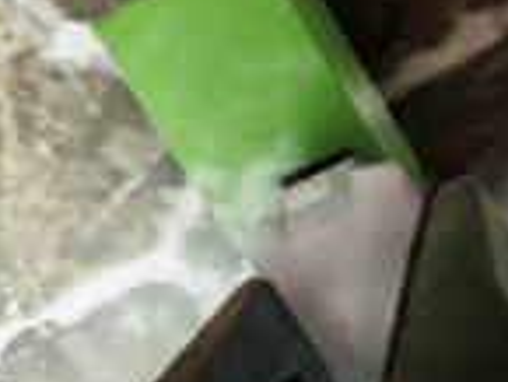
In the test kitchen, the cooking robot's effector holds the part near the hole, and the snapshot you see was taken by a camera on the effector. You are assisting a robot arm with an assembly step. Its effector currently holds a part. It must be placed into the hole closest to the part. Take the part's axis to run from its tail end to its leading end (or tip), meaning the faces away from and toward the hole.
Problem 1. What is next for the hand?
Shift the part 3.0 mm away from the camera. Then slide it straight in.
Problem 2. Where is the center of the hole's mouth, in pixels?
(322, 175)
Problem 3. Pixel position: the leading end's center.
(324, 176)
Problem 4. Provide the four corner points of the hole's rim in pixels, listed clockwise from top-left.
(281, 179), (349, 146), (364, 171), (296, 203)
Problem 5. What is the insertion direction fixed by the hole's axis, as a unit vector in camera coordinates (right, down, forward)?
[0.16, -0.25, 0.96]
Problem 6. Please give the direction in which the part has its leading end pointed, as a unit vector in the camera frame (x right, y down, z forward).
[0.16, -0.23, 0.96]
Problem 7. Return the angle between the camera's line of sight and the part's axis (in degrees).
26°
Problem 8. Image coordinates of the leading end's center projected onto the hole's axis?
(316, 194)
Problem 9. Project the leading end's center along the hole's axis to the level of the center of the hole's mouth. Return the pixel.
(329, 158)
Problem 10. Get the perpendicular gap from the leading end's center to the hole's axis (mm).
3.0 mm
